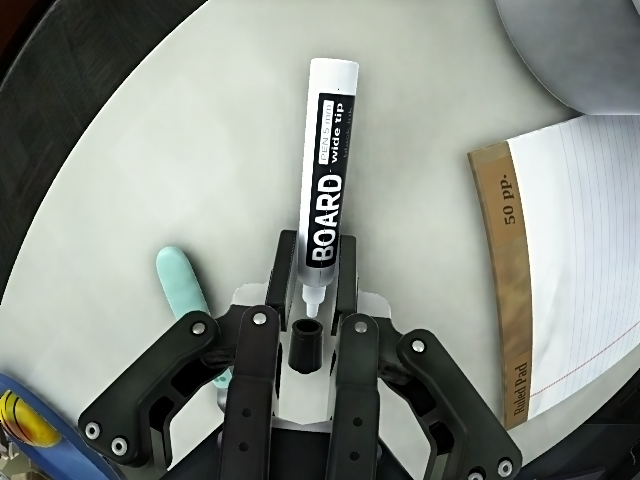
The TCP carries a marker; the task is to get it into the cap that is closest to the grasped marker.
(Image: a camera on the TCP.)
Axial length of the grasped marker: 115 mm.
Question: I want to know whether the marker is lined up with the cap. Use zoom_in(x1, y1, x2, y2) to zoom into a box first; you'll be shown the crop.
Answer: zoom_in(250, 240, 360, 350)
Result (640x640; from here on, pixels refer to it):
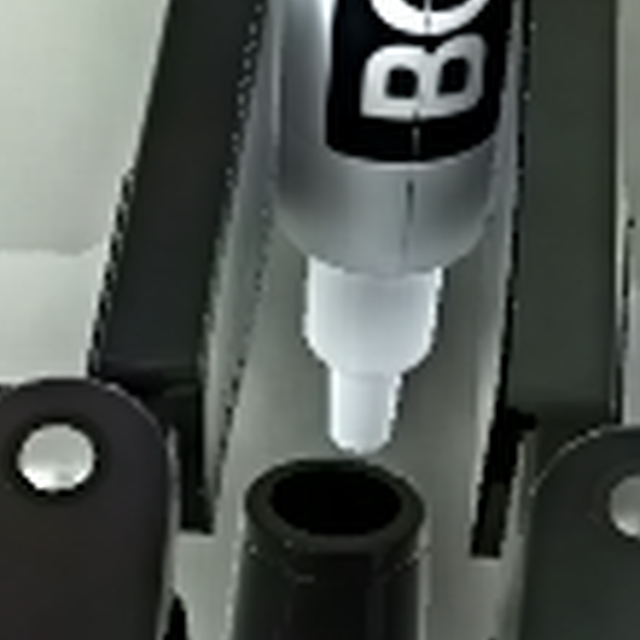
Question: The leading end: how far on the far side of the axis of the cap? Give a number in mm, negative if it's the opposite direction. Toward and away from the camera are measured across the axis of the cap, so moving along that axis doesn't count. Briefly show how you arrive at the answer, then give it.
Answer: Leading end at (359, 439), cap at (335, 501)
Gap along the axis ≈ 2.9 mm
Pushed straight in, it lands at (357, 467)
Its miss has a component of 35.8 px further from the camera
Scale that way ≈ 6.07 px/mm
Offset = 35.8 / 6.07 = 5.9 mm
Final answer: 5.9
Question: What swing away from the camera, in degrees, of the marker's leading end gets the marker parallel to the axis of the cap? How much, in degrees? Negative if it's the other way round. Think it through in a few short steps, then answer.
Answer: If it were straight, the marker would be seen about 60° from end-on
It's seen about 47° from end-on
Its tail end leans 60 - 47 = 13° nearer to the camera, so its leading end points further from the camera
Final answer: -13
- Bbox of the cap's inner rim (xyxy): [269, 468, 400, 537]
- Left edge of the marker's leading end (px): (328, 436)
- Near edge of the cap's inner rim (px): (332, 537)
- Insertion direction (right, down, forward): [-0.08, 0.96, 0.27]
